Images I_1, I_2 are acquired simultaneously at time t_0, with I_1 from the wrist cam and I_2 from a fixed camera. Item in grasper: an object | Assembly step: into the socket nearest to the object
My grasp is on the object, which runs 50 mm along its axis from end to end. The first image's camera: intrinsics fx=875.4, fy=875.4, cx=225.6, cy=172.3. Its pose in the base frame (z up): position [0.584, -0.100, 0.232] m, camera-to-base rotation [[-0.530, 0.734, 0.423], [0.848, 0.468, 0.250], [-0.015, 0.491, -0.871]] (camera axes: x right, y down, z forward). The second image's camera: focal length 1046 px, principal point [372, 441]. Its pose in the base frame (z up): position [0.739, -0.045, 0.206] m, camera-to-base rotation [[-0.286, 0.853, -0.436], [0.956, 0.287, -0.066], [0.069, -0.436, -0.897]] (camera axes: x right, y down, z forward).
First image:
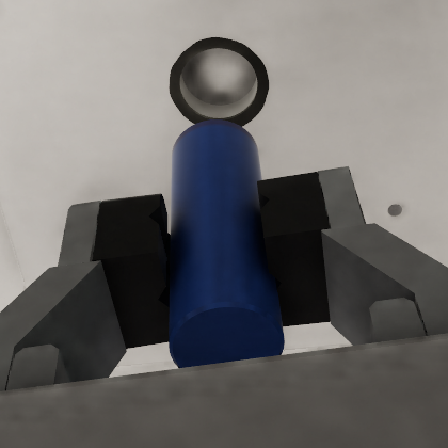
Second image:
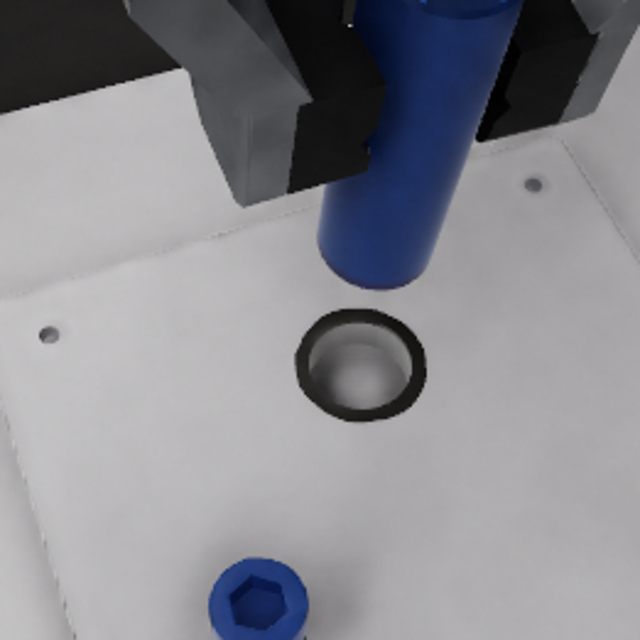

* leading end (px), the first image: [215, 155]
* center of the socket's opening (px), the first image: [218, 84]
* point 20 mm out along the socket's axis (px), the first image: [216, 125]
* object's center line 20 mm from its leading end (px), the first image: [218, 220]
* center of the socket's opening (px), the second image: [360, 363]
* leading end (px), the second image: [374, 241]
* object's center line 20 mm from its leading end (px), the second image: [399, 149]
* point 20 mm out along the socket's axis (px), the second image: [368, 296]
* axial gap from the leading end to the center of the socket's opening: 33.1 mm
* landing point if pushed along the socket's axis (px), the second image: [360, 362]
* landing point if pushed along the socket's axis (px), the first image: [218, 84]
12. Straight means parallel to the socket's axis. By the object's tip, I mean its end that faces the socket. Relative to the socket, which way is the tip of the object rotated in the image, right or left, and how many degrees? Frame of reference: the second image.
Left, 4.7 degrees
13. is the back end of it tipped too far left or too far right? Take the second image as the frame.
right
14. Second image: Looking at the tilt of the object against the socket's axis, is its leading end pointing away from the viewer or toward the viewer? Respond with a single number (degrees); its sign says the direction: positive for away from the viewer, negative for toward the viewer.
+3.0
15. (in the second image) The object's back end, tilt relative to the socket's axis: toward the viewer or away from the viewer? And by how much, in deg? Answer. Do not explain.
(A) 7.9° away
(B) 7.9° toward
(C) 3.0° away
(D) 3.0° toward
D
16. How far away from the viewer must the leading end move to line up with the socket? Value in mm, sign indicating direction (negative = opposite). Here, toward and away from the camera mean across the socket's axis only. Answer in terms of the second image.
-0.2
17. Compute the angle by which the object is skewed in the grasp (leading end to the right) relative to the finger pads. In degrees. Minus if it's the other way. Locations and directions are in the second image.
-0.1
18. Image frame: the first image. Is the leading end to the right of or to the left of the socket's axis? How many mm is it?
0.1 mm right
